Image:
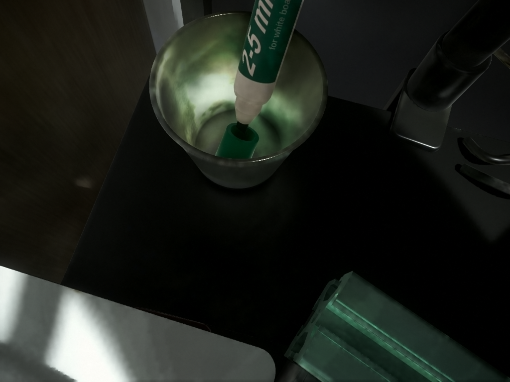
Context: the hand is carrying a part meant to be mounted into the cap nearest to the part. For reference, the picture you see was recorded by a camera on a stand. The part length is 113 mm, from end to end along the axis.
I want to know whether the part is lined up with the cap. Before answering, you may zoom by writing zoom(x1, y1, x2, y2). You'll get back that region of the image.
zoom(190, 50, 290, 150)
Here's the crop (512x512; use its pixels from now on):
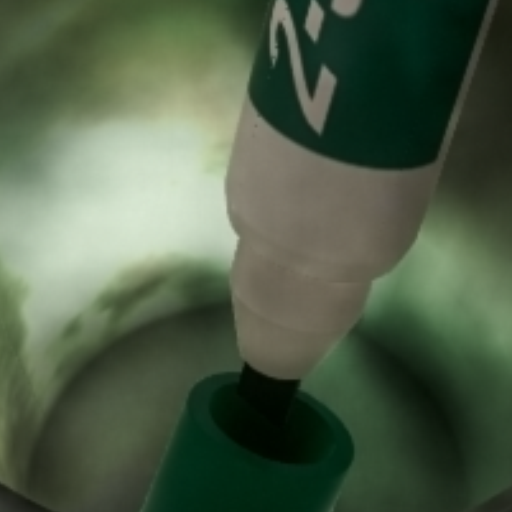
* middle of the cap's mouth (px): (272, 423)
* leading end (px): (266, 416)
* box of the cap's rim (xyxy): [208, 382, 334, 464]
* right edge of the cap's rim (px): (335, 449)
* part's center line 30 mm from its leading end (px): (354, 123)
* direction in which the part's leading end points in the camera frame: [-0.26, 0.68, 0.68]
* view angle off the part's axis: 55°
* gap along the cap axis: 0.0015 m
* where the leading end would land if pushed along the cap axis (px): (261, 429)
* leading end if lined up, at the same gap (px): (277, 410)
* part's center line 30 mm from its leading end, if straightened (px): (385, 120)
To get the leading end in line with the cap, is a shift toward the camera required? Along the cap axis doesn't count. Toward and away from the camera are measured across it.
no
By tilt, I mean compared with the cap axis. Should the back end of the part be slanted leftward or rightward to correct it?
It should be slanted rightward.
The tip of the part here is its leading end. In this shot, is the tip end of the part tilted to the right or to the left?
It's tilted to the right.
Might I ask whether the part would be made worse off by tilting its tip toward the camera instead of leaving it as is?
No
